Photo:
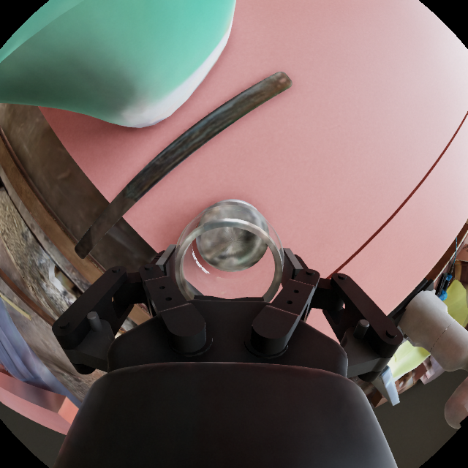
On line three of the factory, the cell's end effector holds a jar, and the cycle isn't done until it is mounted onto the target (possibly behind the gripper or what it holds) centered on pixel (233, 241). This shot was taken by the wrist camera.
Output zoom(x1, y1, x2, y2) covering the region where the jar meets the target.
zoom(170, 180, 300, 310)
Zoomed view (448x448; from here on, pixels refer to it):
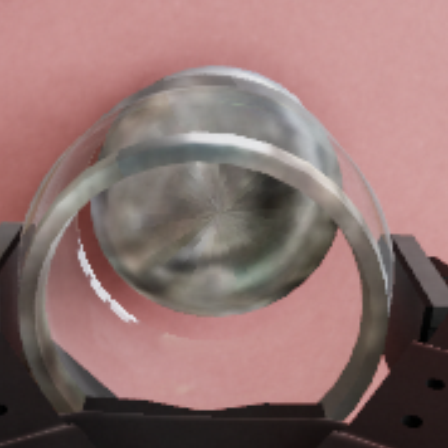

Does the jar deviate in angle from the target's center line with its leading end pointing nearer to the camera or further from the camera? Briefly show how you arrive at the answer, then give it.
If it were straight, the jar would be seen about 22° from end-on
It's seen about 17° from end-on
Its tail end leans 22 - 17 = 5° nearer to the camera, so its leading end points further from the camera
Answer: further

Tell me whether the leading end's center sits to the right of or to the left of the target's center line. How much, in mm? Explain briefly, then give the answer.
Leading end at (209, 221), target at (218, 211)
Gap along the axis ≈ 6.5 mm
Pushed straight on, it lands at (207, 212)
Its miss has a component of 10.9 px to the left
Scale that way ≈ 3.78 px/mm
Offset = 10.9 / 3.78 = 2.9 mm
Answer: left, 2.9 mm

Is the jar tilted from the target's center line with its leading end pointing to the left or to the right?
right
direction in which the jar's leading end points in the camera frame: [0.00, -0.25, 0.97]
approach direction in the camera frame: [-0.07, -0.32, 0.94]
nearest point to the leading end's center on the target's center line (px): (220, 220)
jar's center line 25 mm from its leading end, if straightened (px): (214, 262)
